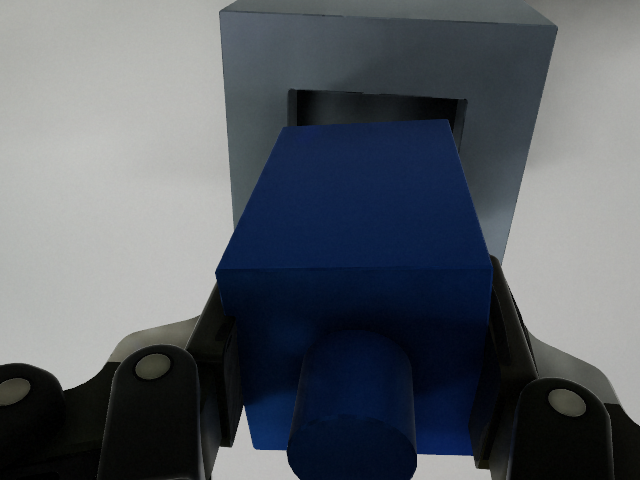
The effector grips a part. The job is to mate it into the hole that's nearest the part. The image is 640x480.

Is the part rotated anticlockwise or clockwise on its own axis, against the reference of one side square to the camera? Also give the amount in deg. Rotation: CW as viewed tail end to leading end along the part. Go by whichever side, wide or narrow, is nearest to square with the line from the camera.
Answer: 5° anticlockwise

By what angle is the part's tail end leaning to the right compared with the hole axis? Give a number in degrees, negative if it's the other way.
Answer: 1

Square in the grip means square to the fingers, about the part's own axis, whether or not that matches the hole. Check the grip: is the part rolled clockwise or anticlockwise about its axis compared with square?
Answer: Anticlockwise

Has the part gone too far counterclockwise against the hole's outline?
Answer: Yes

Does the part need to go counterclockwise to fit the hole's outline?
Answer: No

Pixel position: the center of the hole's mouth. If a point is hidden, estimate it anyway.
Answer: (369, 175)

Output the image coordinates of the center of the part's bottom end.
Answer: (366, 197)

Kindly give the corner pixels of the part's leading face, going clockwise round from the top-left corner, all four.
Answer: (281, 126), (448, 118), (443, 260), (298, 263)

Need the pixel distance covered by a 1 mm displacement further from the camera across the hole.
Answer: 3.0

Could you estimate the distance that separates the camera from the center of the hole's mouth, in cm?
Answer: 17.1 cm

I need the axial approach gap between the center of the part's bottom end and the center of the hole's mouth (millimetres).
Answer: 14

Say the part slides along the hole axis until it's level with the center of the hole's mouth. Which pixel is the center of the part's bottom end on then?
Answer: (368, 176)
